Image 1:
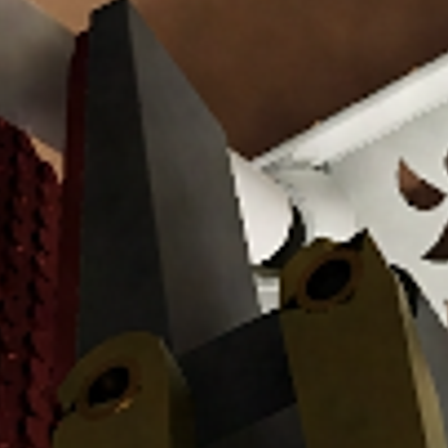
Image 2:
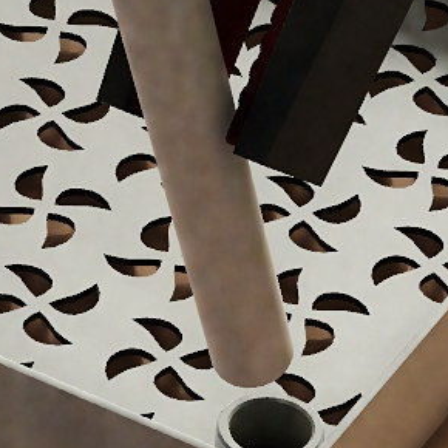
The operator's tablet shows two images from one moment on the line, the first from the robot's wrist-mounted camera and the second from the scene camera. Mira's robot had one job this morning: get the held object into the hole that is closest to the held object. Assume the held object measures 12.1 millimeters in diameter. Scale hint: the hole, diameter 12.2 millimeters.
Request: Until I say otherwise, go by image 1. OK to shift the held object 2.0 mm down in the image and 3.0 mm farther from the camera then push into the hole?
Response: Not yet. Tilt the held object's tail end 21° down in the image and 3° closer to the camera, pivoting on its leading end. Then make that move, and push it straight in.
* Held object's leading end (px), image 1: (251, 220)
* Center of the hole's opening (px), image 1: (263, 232)
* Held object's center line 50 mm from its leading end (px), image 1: (79, 103)
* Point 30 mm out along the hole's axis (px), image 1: (197, 250)
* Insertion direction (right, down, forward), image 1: [0.27, 0.16, 0.95]
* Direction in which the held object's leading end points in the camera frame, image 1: [0.38, 0.47, 0.80]
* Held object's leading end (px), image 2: (252, 353)
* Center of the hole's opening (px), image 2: (270, 426)
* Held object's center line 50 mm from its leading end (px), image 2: (202, 160)
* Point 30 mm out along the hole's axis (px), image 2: (285, 270)
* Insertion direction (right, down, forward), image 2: [-0.04, 0.75, 0.66]
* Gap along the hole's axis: 13.6 mm
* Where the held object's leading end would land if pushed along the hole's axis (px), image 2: (246, 423)
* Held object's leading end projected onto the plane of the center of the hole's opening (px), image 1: (278, 214)
